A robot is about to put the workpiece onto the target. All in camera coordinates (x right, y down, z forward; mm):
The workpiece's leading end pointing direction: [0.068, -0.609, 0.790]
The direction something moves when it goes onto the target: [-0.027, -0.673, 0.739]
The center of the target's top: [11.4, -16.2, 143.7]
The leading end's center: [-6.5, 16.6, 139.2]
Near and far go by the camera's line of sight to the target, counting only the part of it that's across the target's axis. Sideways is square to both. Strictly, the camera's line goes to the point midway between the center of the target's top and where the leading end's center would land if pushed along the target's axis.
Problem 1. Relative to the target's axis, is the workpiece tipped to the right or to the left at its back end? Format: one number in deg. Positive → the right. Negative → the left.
-5
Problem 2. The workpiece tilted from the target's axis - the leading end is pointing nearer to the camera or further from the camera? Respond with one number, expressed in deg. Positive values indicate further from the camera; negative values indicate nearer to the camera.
5
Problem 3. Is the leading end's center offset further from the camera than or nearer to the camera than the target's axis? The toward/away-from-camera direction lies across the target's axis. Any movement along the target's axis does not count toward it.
Further
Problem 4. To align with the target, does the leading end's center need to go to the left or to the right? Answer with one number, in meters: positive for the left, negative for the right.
-0.0197
